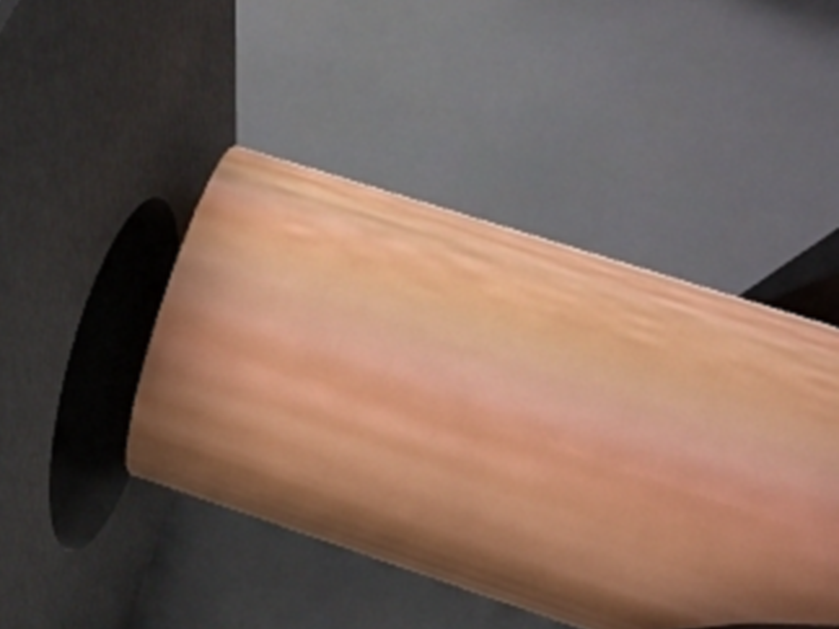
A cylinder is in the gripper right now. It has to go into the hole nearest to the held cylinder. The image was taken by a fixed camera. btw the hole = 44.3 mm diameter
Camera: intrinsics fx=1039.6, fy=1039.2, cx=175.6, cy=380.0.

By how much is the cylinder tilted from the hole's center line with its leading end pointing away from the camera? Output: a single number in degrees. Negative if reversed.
-6

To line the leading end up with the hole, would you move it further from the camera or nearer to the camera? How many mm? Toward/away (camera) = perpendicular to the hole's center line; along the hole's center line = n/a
6 mm nearer

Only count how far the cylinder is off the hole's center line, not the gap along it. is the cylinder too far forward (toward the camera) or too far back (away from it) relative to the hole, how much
too far back, 6 mm

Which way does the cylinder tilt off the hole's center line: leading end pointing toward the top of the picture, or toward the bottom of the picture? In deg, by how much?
4° up

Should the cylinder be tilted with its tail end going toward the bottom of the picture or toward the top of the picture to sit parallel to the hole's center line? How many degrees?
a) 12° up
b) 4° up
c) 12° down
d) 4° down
b
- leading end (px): (184, 312)
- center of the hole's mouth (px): (122, 376)
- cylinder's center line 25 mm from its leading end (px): (372, 373)
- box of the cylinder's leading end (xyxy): [124, 146, 237, 473]
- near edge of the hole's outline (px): (65, 370)
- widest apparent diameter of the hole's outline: 364 px
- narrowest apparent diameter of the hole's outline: 96 px
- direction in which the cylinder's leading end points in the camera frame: [-0.94, -0.31, 0.11]
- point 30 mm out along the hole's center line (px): (362, 437)
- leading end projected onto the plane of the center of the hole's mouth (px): (152, 304)
